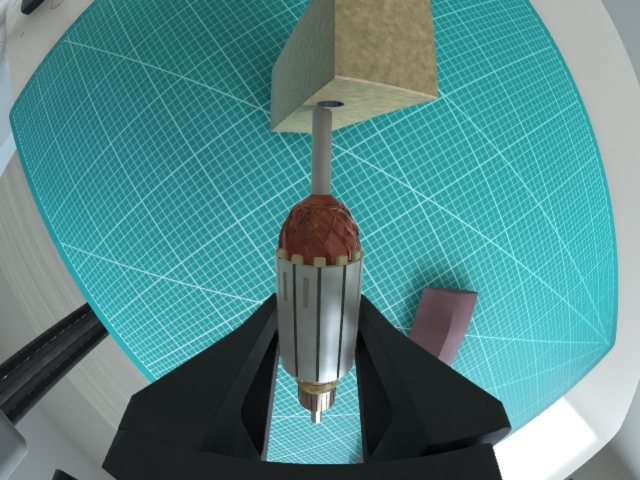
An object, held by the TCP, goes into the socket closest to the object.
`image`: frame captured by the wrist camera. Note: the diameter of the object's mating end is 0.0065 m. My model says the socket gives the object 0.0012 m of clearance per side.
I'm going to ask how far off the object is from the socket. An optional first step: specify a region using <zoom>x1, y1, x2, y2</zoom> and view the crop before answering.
<zoom>230, 80, 360, 210</zoom>
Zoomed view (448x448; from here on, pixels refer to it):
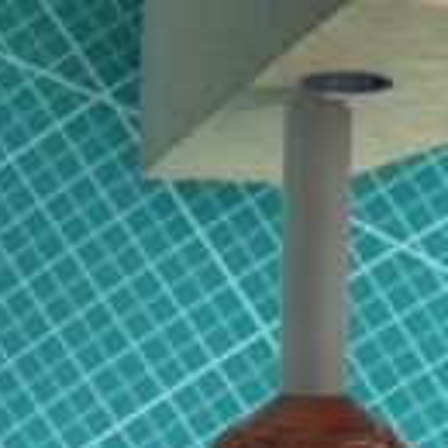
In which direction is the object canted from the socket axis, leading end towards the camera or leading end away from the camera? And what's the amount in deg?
3 degrees towards
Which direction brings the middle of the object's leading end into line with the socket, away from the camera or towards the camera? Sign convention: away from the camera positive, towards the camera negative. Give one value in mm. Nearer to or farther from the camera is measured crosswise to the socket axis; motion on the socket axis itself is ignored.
-2.0
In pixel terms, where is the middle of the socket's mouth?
(346, 82)
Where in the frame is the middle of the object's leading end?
(318, 101)
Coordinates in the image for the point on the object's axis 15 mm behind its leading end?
(315, 253)
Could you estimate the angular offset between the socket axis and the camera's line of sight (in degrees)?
76
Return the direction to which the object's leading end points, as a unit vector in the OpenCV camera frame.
[0.02, -0.96, -0.28]
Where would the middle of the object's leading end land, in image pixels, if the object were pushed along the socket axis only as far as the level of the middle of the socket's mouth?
(318, 87)
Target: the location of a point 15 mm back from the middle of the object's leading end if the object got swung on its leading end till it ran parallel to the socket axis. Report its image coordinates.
(316, 253)
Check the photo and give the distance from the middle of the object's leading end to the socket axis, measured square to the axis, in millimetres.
3.3
